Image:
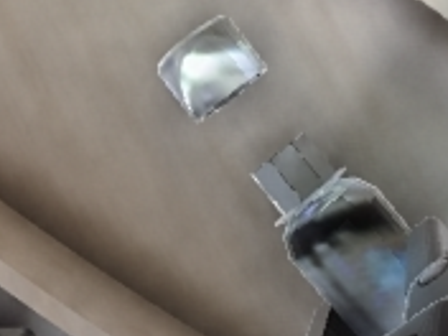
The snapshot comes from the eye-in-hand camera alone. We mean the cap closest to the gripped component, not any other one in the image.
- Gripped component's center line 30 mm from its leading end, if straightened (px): (374, 273)
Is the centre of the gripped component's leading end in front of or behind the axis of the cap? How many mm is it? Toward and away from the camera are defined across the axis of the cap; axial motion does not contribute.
Can't tell exactly from this view: somewhere between 6.0 mm in front and 24.0 mm behind. A closer look or another angle would help.
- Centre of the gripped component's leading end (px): (277, 153)
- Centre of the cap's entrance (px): (231, 95)
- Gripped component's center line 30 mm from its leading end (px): (376, 273)
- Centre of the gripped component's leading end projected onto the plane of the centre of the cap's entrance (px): (231, 95)
